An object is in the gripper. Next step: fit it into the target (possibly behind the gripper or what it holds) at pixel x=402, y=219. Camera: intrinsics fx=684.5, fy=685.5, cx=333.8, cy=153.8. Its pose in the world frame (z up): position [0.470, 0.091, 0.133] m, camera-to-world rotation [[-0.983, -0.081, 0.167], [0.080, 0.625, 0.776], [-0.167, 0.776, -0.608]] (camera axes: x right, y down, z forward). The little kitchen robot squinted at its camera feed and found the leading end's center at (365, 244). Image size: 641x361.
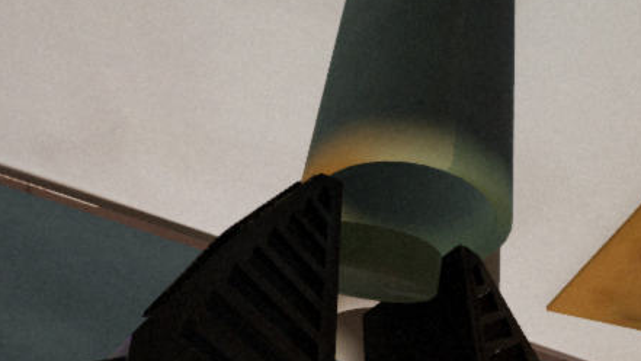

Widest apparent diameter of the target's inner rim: 187 px
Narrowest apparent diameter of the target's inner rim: 102 px
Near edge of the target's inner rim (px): (412, 162)
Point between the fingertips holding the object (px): (353, 258)
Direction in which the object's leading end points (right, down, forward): [0.17, -0.92, 0.36]
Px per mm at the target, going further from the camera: 3.1
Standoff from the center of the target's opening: 7.2 mm
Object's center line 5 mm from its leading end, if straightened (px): (360, 270)
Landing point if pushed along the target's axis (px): (370, 209)
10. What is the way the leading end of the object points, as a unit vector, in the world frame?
[-0.03, -0.28, -0.96]
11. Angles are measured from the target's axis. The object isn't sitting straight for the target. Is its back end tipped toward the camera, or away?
Away
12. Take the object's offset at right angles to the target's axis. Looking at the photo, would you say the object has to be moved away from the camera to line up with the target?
Yes
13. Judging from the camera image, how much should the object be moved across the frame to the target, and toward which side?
5.7 mm toward the right
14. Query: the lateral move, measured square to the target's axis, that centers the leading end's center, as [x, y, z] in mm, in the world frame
[-5.5, 2.1, 0.0]
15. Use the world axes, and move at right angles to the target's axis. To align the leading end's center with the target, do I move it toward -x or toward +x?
-x
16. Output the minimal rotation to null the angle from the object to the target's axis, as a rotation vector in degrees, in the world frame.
[16, -2, 0]
